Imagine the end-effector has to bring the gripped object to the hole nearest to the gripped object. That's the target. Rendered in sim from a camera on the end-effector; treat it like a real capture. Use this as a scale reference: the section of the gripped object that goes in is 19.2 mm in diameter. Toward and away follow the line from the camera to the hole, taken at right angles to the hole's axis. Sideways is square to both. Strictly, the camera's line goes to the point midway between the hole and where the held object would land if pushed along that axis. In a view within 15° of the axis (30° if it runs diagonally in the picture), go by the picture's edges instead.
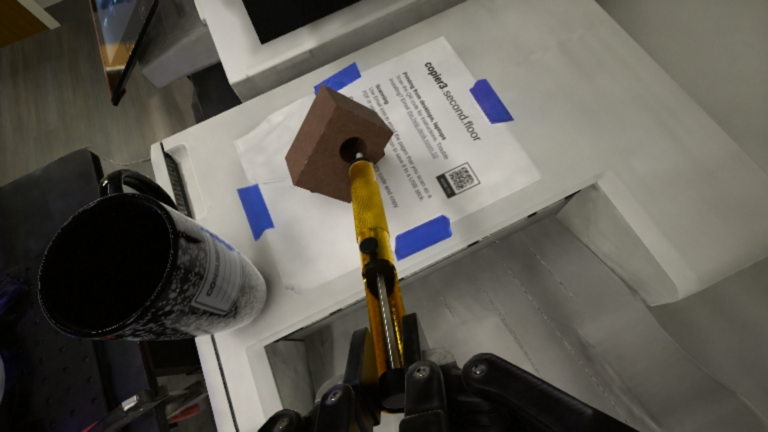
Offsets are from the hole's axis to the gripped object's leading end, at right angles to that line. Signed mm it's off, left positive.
-1.7 mm

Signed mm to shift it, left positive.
1.7 mm

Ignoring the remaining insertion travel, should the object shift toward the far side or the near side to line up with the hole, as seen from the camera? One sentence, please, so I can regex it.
It should shift toward the near side.

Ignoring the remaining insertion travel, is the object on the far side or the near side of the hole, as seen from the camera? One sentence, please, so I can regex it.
It is on the far side.

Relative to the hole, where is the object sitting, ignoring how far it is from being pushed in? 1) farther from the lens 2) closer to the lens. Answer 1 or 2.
1

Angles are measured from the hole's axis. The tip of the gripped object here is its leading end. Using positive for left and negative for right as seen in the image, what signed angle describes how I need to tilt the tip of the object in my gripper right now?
12°

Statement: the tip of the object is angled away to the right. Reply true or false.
true
